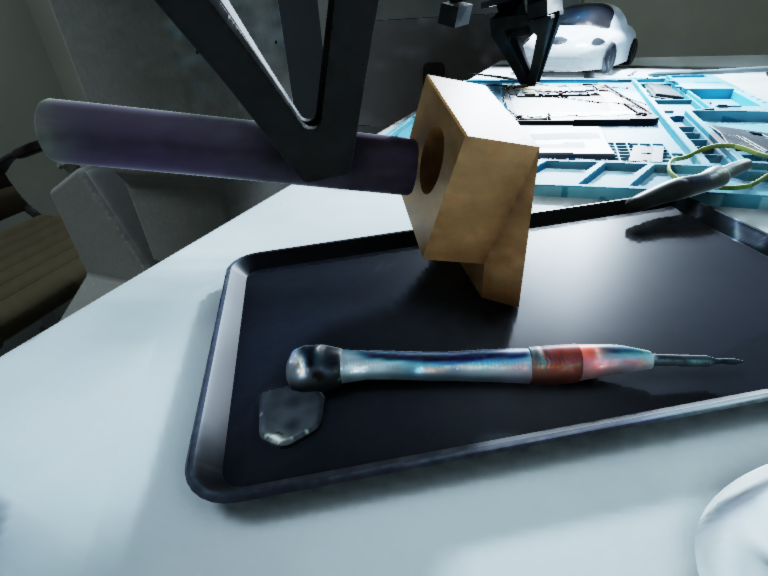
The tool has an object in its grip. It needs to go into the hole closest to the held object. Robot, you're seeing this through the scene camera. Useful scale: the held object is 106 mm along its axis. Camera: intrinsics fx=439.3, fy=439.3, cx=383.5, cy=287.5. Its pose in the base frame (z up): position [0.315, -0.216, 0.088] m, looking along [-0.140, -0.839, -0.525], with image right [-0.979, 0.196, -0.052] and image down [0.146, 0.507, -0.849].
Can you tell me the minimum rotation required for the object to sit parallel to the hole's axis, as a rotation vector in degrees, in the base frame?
[-2, -4, 7]
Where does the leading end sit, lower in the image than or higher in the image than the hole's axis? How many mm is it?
Lower, 3 mm
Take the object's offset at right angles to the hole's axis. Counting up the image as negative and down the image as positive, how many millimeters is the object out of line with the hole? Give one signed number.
+3 mm
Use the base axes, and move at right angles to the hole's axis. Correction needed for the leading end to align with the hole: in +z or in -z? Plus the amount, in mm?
+z, 3 mm
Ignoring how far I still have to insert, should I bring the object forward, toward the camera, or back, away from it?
I should bring it forward.
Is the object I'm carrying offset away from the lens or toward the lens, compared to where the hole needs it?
It's offset away from the lens.
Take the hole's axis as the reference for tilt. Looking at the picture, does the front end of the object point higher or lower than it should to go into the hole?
higher
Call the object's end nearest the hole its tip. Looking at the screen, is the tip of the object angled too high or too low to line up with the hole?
Too high
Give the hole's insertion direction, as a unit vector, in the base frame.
[-0.97, 0.00, -0.23]
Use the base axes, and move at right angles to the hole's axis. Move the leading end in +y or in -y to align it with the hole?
+y
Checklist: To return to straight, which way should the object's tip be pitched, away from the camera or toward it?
The tip should be pitched 7° away from the camera.
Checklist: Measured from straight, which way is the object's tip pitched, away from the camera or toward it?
The tip is pitched 7° toward the camera.
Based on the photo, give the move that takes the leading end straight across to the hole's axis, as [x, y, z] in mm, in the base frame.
[-0.8, 2.2, 3.3]
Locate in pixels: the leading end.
(413, 168)
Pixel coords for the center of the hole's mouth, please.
(431, 161)
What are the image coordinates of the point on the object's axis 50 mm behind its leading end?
(252, 152)
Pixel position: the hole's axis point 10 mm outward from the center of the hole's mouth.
(400, 157)
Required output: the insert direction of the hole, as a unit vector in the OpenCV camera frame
[0.97, 0.05, 0.26]
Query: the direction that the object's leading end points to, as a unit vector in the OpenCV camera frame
[0.99, 0.06, 0.13]
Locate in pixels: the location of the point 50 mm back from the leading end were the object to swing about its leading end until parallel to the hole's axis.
(249, 146)
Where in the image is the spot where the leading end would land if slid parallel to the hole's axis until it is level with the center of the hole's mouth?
(426, 169)
